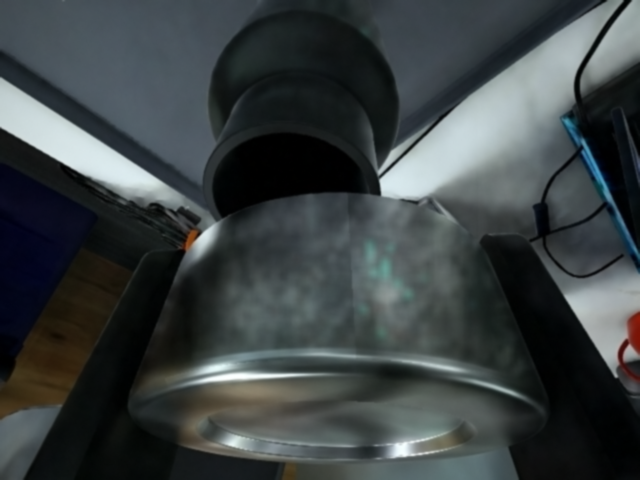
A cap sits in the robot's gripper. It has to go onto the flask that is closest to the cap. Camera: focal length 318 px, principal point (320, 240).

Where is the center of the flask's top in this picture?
(292, 205)
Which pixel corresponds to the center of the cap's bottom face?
(333, 304)
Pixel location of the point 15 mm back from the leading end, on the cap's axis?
(333, 384)
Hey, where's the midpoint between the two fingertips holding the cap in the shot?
(330, 255)
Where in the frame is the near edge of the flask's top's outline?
(293, 120)
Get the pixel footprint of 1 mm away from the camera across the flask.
2.7
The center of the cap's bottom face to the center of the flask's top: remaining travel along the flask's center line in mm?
34 mm
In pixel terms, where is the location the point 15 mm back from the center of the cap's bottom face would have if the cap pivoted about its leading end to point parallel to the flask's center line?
(332, 384)
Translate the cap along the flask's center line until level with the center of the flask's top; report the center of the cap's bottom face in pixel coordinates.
(333, 193)
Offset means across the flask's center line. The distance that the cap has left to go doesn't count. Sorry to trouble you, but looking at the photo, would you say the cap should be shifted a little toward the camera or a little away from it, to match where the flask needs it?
away
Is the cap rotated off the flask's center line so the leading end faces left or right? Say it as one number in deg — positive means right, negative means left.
-0.9
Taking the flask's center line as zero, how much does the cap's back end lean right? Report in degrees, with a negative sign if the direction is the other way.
0.9
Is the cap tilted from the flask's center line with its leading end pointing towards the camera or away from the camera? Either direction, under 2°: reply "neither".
neither
